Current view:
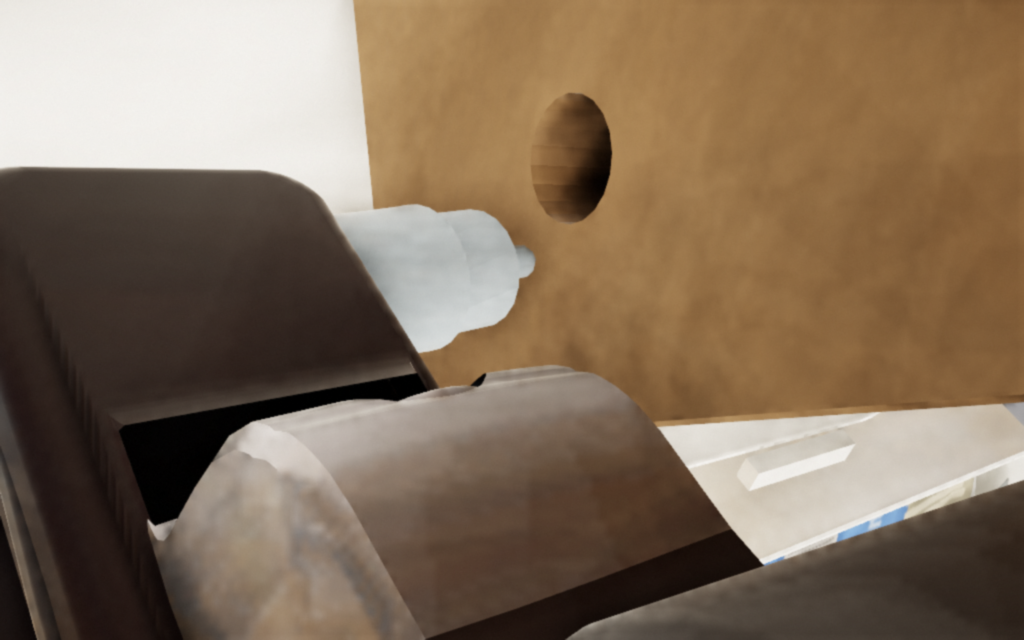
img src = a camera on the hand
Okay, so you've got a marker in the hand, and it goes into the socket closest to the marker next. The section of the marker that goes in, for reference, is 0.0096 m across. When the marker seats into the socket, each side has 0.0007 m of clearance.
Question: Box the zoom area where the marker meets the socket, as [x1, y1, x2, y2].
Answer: [190, 30, 700, 540]
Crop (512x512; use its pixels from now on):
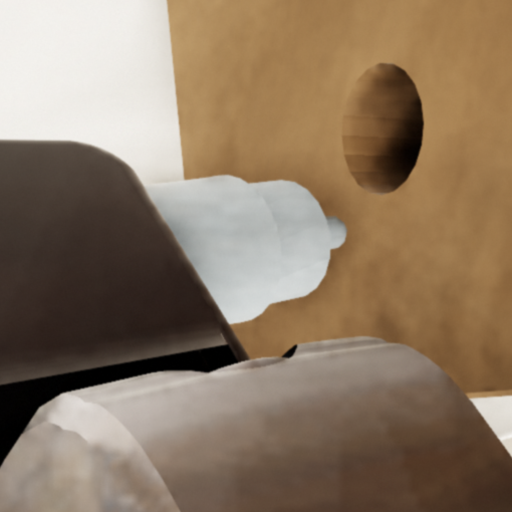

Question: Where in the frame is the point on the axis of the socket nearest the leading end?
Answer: (359, 128)

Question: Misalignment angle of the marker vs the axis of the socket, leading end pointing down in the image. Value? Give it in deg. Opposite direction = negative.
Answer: -5

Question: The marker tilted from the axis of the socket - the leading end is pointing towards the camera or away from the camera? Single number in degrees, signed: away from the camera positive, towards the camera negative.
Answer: 12

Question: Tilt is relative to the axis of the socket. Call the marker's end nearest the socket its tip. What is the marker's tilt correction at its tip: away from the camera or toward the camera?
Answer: The tip needs 12° toward the camera.

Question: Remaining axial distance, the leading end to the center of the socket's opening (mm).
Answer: 2.2 mm

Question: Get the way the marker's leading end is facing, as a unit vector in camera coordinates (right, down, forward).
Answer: [0.68, -0.15, 0.72]

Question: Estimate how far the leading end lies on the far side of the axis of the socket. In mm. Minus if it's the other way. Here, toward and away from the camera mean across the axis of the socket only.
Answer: 2.2

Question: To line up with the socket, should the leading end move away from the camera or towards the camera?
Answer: towards

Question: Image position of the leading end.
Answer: (341, 230)

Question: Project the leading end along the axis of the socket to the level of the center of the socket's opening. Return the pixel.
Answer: (362, 230)

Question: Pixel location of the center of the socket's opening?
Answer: (380, 129)

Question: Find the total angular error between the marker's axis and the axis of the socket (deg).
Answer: 13
